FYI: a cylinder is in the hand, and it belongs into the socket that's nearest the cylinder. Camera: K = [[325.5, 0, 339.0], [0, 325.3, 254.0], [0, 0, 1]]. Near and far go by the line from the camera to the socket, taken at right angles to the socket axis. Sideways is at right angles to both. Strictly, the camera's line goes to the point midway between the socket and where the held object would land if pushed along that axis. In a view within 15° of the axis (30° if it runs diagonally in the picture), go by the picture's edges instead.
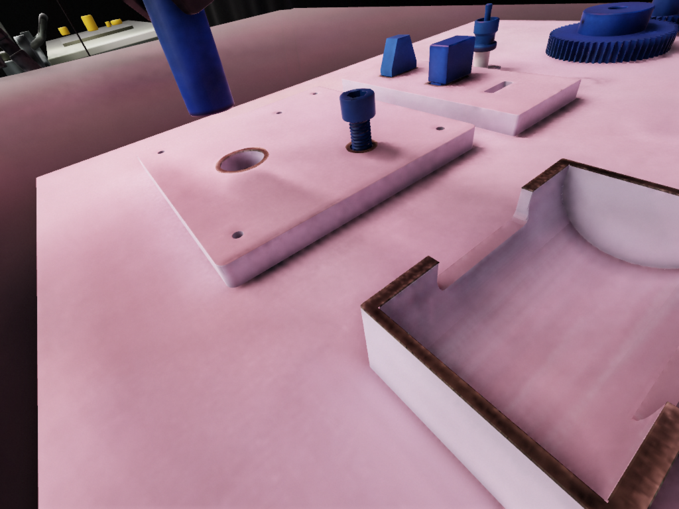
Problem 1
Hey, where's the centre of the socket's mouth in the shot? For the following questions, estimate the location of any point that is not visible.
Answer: (242,159)

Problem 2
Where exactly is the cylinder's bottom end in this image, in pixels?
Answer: (212,110)

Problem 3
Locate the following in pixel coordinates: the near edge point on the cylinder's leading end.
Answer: (214,114)

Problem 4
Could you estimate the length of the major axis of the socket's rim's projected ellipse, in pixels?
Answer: 45 px

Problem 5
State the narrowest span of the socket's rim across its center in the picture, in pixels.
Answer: 18 px

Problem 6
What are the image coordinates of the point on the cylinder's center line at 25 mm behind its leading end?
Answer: (180,23)

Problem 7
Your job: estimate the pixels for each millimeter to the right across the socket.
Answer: 2.5

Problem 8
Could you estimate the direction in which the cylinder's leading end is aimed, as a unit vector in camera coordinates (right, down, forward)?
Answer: [0.15, 0.78, 0.61]

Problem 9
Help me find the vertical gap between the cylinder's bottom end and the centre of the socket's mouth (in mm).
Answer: 22.8 mm

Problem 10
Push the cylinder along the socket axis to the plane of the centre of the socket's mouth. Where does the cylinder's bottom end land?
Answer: (235,169)

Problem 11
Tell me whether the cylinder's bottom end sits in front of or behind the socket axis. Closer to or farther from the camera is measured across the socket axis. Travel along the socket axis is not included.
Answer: in front

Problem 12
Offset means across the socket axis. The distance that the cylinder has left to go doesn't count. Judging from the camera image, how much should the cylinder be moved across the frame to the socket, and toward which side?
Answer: 3.7 mm toward the right

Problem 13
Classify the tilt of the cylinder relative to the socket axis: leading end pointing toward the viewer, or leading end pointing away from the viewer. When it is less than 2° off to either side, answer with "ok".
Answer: toward

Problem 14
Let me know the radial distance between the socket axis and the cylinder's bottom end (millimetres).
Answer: 8.4 mm
